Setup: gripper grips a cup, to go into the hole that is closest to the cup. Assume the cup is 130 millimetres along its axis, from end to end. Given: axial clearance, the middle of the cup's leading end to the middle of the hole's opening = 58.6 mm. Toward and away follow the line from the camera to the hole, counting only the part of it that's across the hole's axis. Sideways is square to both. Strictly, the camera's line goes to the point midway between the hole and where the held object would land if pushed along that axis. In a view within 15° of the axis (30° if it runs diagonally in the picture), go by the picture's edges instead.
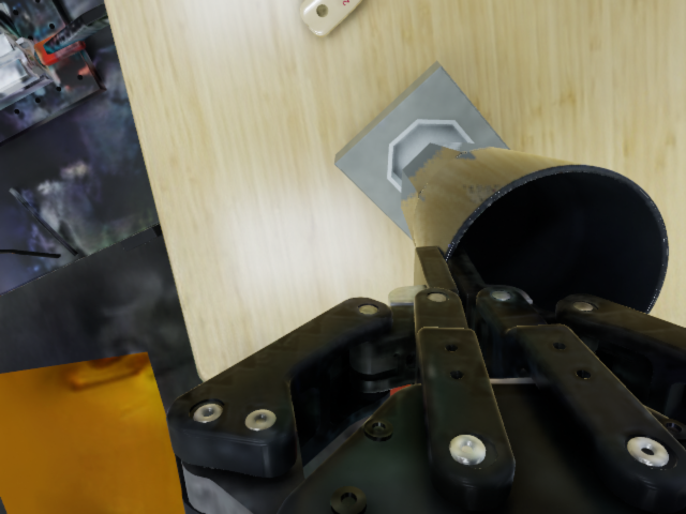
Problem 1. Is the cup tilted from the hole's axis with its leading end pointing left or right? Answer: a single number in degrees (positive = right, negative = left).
-10
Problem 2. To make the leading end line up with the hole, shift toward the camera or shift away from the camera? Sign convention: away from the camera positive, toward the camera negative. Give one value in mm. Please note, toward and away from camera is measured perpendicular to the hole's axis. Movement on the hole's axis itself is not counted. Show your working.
Leading end at (443, 186), hole at (431, 162)
Gap along the axis ≈ 58.6 mm
Pushed straight in, it lands at (430, 151)
Its miss has a component of 11.1 px toward the camera
Scale that way ≈ 1.38 px/mm
Offset = 11.1 / 1.38 = 8.0 mm
Answer: 8.0
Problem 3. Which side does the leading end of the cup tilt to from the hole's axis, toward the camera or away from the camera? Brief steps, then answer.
Leading end at (443, 186)
50 mm back along its center line: (473, 212)
If it were straight, that would be at (459, 228)
The difference has a component of 9.1 px toward the camera
At about 1.8 px/mm, that's 9.1 / 1.8 = 5.1 mm
Its tail end leans asin(5.1 / 50) = 6° that way, so its leading end points away from the camera
Answer: Away
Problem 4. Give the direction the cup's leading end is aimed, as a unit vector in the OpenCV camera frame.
[-0.09, -0.38, 0.92]
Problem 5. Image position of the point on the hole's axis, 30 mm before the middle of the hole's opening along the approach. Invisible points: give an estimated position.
(437, 180)
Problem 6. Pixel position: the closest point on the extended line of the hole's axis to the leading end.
(443, 199)
